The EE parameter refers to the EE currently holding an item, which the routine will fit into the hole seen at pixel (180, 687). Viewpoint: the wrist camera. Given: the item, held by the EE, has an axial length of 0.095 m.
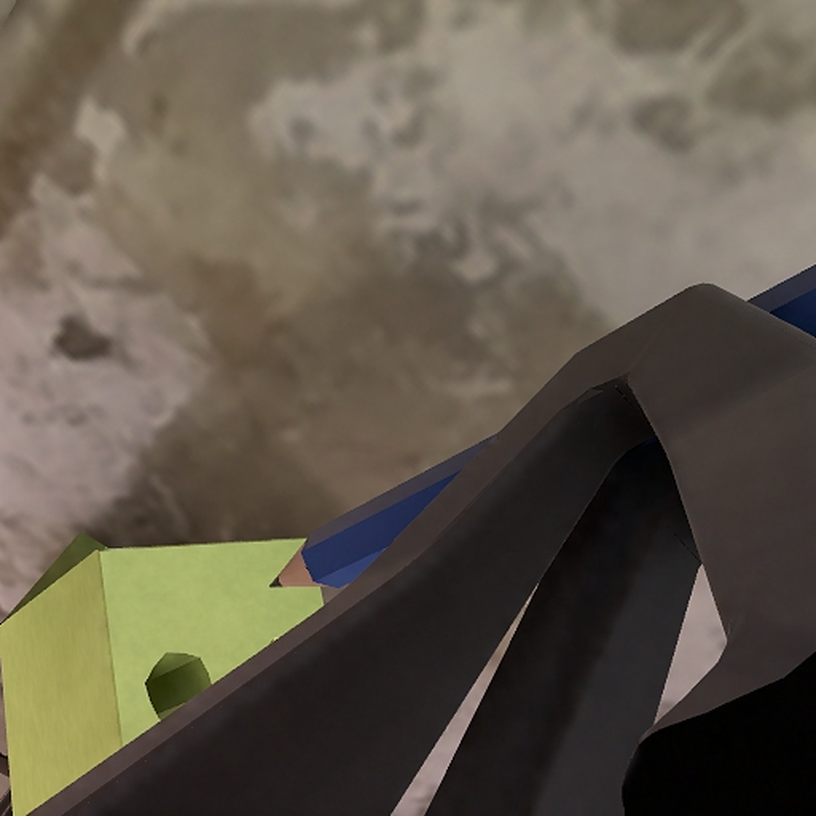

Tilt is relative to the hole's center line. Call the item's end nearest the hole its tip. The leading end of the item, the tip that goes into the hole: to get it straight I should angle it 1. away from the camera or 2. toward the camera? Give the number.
1
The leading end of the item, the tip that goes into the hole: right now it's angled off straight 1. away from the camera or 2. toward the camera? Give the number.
2
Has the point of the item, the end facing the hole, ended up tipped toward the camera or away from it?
Toward the camera
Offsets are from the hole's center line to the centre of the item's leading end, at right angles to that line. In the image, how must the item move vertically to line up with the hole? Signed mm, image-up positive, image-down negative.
-7.1 mm
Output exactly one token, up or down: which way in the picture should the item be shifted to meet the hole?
down
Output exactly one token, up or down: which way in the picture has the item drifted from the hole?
up
